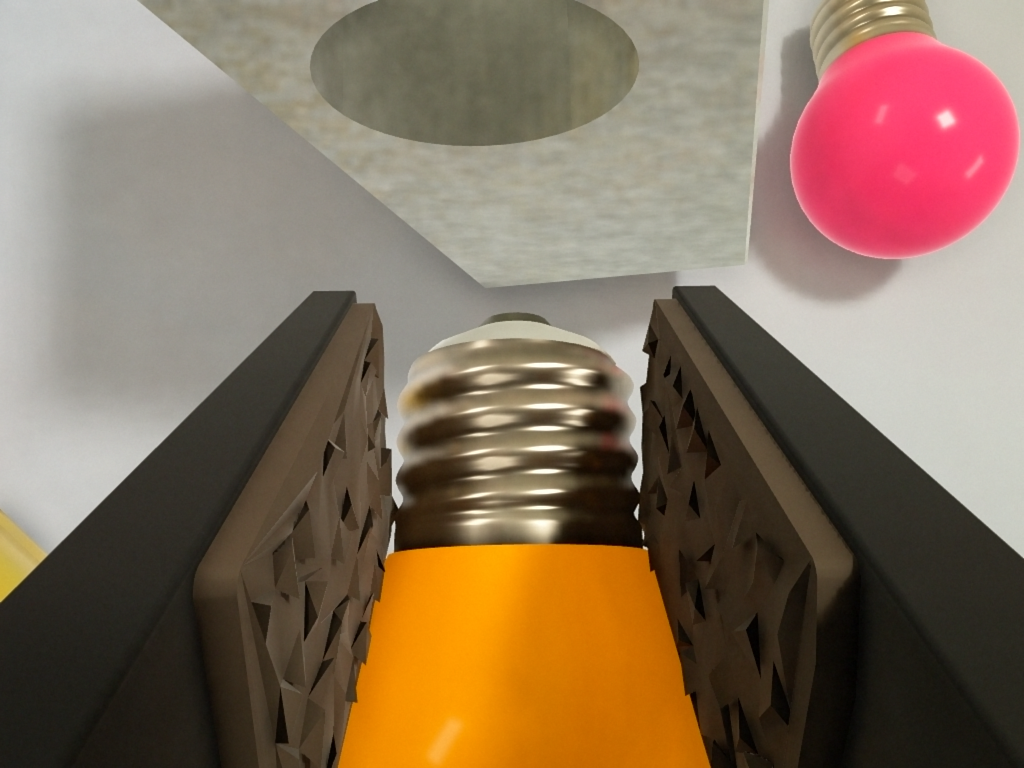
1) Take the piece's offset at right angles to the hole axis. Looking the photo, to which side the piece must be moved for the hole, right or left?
Left
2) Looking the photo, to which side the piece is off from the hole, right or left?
Right
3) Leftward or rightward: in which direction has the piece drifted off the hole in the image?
Rightward
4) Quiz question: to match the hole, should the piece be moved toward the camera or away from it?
Toward it
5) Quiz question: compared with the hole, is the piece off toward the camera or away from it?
Away from it
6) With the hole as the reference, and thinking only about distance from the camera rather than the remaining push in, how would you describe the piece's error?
Further from the camera than the target
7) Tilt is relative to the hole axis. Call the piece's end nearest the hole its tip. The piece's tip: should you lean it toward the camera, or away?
toward
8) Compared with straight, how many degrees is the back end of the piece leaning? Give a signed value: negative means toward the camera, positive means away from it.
-8°
